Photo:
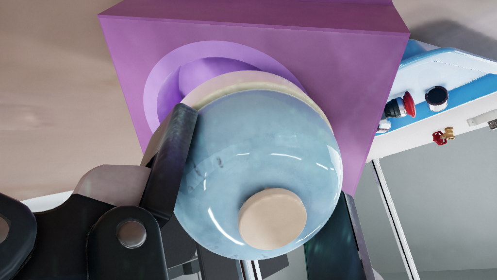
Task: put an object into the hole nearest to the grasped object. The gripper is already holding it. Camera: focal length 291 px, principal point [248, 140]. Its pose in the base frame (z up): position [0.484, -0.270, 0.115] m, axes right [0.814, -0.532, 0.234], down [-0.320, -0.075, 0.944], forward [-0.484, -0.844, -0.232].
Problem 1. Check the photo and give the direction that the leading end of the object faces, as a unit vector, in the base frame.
[-0.44, -0.62, -0.64]
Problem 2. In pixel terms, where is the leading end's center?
[245, 150]
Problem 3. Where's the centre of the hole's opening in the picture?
[226, 126]
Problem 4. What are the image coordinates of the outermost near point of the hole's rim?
[247, 62]
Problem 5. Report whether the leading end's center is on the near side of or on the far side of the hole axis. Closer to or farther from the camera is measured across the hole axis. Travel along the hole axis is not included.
near side
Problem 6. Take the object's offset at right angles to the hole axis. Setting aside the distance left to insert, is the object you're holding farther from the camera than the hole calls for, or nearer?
Nearer
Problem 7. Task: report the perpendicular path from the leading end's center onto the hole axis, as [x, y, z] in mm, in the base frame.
[-10.7, 4.4, -4.2]
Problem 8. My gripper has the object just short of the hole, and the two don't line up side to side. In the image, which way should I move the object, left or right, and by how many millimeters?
Left, 11.4 mm
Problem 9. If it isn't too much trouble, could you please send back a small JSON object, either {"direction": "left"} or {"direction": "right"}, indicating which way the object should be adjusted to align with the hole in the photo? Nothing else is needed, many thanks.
{"direction": "left"}
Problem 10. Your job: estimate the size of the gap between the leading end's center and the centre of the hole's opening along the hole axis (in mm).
15.4 mm
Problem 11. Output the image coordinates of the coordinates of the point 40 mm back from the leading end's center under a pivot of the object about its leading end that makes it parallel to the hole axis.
[220, 235]
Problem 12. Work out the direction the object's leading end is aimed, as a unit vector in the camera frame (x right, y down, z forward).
[-0.18, -0.42, 0.89]
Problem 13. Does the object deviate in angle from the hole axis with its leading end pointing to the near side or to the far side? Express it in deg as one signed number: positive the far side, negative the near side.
21
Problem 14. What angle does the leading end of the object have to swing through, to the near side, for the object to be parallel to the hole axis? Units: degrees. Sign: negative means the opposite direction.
21
